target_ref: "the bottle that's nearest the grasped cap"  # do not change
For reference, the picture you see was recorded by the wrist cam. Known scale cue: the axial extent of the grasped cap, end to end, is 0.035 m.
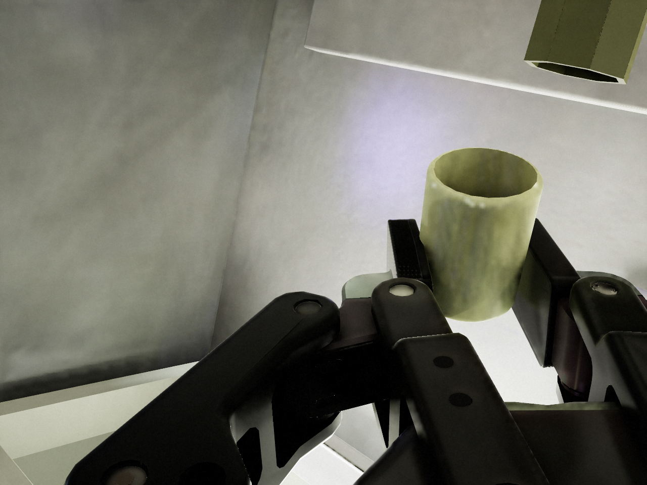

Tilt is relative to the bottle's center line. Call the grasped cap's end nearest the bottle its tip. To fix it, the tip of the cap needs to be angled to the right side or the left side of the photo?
It needs to be angled to the right side.
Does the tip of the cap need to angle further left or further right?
Further right
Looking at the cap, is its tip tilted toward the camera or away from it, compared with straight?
toward
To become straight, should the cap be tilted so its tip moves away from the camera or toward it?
It should be tilted so its tip moves away from the camera.
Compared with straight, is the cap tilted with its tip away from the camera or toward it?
It's tilted with its tip toward the camera.
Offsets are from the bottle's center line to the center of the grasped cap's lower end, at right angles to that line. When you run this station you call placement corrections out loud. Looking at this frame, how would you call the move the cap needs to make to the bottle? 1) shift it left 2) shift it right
2
